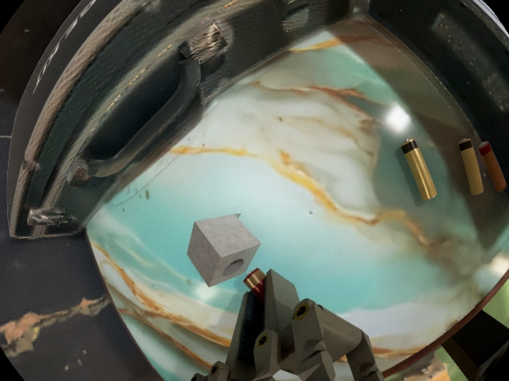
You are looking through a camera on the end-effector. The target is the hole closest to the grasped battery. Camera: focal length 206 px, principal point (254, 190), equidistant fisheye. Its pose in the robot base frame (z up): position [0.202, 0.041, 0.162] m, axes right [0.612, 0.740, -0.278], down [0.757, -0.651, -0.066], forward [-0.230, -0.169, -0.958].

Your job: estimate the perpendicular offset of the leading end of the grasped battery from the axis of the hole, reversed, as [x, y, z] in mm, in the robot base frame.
[0.4, -5.4, 2.1]

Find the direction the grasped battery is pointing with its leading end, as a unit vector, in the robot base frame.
[-0.98, -0.16, -0.11]

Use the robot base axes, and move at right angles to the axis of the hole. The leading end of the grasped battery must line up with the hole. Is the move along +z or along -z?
+z

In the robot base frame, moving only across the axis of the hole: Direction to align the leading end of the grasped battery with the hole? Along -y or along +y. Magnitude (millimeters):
5.4 mm -y

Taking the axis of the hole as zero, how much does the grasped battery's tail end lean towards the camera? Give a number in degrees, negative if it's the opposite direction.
-13

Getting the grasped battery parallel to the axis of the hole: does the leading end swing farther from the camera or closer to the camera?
Farther

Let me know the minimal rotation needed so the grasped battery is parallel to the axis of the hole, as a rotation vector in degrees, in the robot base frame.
[2, -13, 3]
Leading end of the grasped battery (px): (248, 272)
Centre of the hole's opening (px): (233, 267)
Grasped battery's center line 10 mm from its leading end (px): (259, 283)
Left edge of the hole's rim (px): (223, 275)
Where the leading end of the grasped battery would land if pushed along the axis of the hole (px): (239, 262)
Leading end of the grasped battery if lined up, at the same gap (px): (242, 278)
